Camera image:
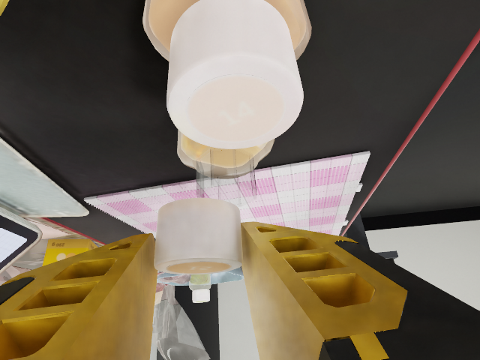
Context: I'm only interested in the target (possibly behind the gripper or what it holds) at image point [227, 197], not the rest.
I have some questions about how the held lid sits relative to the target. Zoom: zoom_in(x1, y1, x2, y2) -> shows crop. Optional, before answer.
zoom_in(90, 110, 300, 320)
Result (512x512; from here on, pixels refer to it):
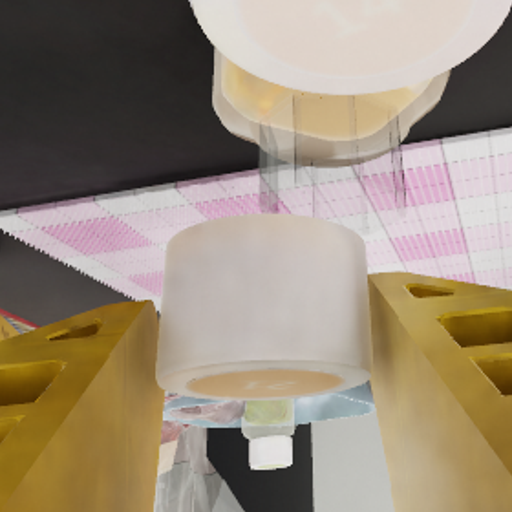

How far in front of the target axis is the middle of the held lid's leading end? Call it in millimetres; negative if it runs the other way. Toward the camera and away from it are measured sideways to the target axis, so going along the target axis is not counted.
1

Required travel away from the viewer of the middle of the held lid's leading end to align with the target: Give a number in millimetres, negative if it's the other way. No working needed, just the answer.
1

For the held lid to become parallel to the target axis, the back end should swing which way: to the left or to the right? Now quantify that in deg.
1 degree right

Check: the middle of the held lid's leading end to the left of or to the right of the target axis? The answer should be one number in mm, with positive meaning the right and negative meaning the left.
-10

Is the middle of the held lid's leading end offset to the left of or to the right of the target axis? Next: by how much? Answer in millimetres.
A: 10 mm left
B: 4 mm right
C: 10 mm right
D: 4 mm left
A

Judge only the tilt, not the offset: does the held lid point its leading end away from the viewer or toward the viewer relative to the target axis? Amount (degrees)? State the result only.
0 degrees

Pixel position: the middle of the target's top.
(335, 211)

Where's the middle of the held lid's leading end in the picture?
(267, 250)

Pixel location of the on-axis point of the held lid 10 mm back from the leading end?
(267, 319)

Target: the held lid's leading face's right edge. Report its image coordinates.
(365, 247)

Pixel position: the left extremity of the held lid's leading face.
(167, 253)

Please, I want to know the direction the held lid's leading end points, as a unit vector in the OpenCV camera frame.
[-0.06, -0.89, 0.46]

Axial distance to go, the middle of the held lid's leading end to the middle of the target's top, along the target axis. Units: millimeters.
6 mm

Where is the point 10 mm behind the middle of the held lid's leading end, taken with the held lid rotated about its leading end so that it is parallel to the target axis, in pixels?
(268, 319)

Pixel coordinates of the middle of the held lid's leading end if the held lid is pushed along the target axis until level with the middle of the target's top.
(267, 211)
